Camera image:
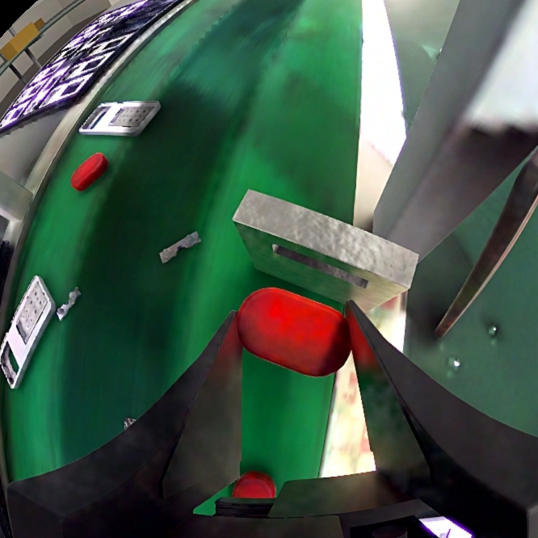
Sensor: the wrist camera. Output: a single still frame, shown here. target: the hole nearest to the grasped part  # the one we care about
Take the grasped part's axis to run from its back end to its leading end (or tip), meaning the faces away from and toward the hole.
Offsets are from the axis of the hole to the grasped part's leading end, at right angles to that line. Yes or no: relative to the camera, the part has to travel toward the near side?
No
